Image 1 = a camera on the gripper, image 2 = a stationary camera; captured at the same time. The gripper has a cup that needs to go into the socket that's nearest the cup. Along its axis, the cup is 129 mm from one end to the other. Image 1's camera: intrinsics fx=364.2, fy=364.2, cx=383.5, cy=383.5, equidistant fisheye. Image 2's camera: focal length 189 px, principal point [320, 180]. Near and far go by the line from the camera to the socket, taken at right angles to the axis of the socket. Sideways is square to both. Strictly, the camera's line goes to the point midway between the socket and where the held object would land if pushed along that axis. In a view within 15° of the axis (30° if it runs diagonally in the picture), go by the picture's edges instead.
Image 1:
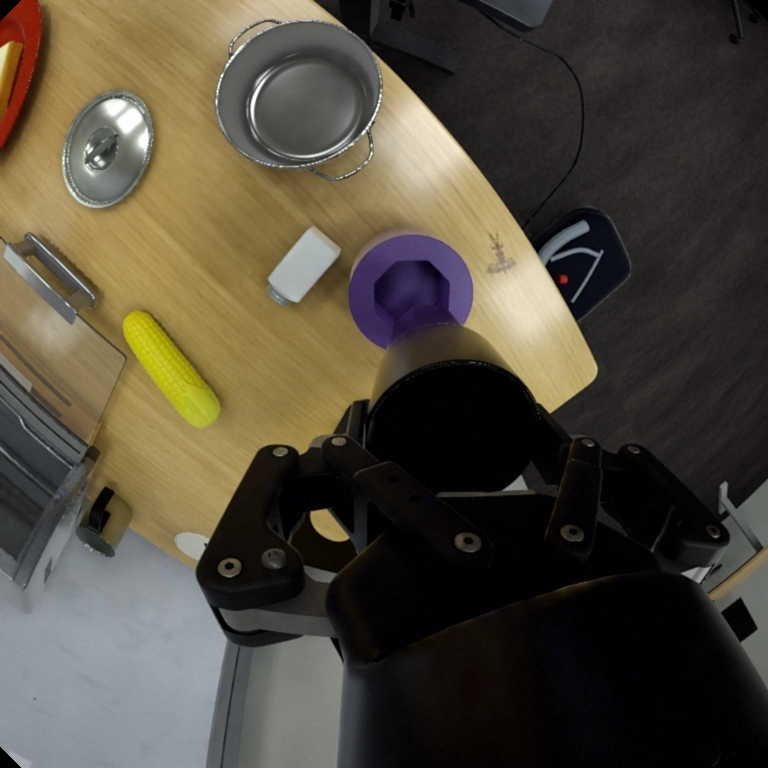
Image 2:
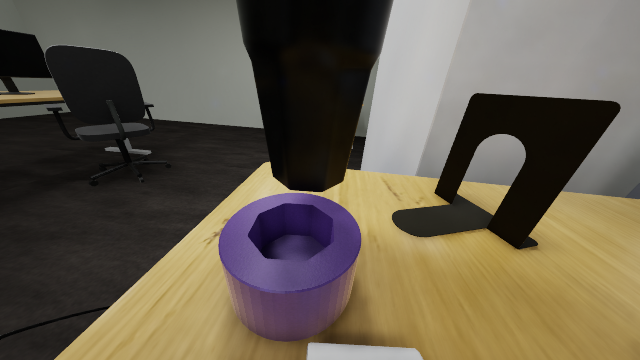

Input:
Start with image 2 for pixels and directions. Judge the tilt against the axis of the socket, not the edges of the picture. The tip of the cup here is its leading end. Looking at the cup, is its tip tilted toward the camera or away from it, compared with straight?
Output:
away

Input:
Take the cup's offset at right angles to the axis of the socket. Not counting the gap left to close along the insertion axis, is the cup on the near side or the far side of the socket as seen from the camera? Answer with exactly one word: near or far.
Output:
far

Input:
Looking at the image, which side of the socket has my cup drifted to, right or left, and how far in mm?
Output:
Right, 11.0 mm

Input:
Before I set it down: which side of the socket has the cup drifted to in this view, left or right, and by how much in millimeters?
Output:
Right, 11.0 millimeters
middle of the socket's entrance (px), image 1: [412, 297]
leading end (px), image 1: [427, 338]
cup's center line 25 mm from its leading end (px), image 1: [431, 350]
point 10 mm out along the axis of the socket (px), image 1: [413, 301]
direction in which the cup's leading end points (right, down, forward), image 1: [0.02, -0.45, 0.89]
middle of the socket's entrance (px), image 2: [293, 226]
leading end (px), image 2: [309, 172]
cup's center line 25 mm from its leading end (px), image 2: [310, 140]
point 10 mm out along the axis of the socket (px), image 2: [293, 215]
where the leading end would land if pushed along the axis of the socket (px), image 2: [307, 212]
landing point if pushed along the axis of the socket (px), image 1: [420, 320]

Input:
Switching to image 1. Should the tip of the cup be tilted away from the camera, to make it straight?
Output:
No

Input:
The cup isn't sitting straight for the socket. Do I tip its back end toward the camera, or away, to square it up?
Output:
Away
